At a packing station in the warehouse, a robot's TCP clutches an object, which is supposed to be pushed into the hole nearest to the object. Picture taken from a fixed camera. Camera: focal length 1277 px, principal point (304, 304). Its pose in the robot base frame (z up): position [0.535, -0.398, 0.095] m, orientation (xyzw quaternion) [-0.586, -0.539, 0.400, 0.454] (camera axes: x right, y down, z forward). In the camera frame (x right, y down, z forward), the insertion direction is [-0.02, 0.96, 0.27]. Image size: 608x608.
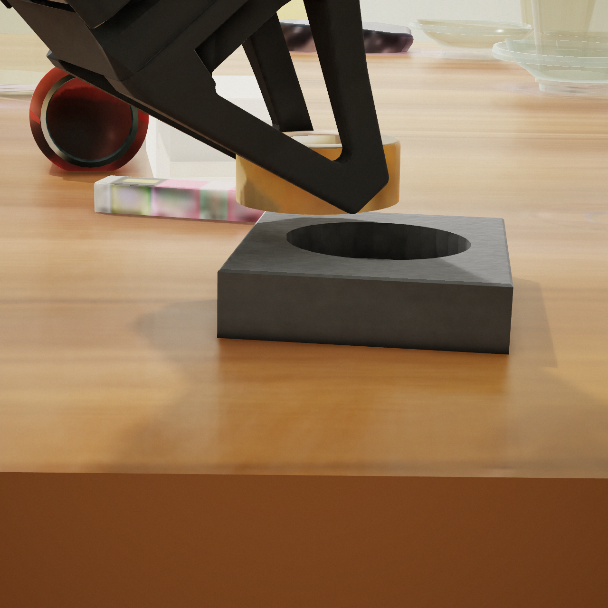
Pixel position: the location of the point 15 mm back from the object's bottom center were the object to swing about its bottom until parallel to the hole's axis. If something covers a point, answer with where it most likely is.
(318, 147)

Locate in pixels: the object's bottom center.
(317, 199)

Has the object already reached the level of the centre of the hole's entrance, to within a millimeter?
no

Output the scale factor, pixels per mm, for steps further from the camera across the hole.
0.8

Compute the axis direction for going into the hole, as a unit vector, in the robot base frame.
[0.00, 0.00, -1.00]

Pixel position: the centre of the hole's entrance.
(377, 239)

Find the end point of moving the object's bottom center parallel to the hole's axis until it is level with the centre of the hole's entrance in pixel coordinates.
(316, 229)

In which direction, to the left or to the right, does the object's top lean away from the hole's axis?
left

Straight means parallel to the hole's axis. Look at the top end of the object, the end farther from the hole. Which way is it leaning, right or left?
Left

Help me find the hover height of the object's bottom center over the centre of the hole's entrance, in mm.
8.6 mm

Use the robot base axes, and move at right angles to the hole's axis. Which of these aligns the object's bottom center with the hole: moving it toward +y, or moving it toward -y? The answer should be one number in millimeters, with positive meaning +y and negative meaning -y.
+15.6

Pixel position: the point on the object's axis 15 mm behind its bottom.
(316, 147)

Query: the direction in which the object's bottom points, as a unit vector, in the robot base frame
[-0.01, 0.03, -1.00]

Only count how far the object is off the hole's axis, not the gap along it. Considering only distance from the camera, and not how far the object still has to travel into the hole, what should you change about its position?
Move it closer to the camera
